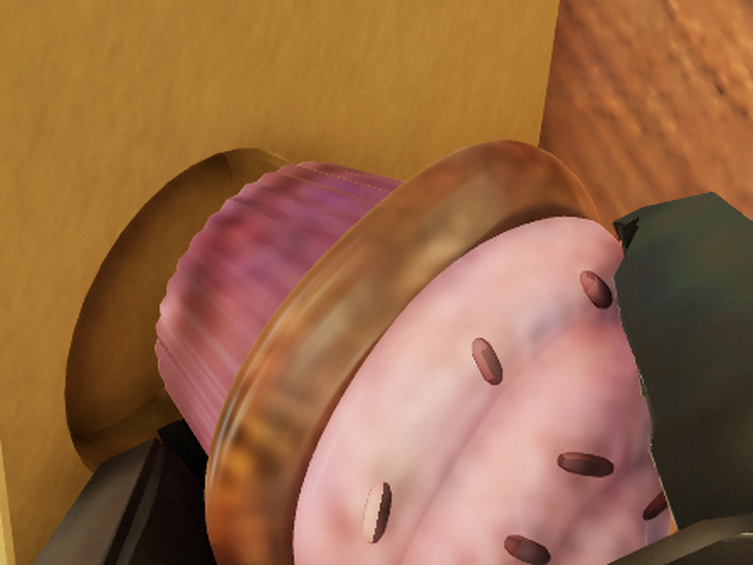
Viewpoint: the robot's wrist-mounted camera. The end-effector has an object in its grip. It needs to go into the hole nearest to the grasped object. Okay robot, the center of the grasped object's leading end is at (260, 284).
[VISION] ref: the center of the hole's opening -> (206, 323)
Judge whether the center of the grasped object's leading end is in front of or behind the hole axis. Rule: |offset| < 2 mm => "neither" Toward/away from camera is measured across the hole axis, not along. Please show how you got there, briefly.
Leading end at (260, 284), hole at (206, 323)
Gap along the axis ≈ 2.3 mm
Pushed straight in, it lands at (244, 276)
Its miss has a component of 13.3 px away from the viewer
Scale that way ≈ 5.22 px/mm
Offset = 13.3 / 5.22 = 2.5 mm
Answer: behind
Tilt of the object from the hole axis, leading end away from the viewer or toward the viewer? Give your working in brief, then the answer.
If it were straight, the object would be seen about 56° from end-on
It's seen about 55° from end-on
Its rear end leans 56 - 55 = 1° toward the viewer, so its leading end points away from the viewer
Answer: away
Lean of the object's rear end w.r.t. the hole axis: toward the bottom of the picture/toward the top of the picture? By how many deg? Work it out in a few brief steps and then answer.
Leading end at (260, 284)
30 mm back along its center line: (466, 432)
If it were straight, that would be at (491, 396)
The difference has a component of 43.7 px toward the bottom of the picture
At about 10.3 px/mm, that's 43.7 / 10.3 = 4.2 mm
Its rear end leans asin(4.2 / 30) = 8° that way, so its leading end points toward the top of the picture
Answer: down, 8°
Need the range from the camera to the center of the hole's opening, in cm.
13.9 cm
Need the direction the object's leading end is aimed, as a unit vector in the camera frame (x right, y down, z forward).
[-0.70, -0.48, 0.53]
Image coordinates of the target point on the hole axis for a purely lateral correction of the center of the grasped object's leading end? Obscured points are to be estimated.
(221, 331)
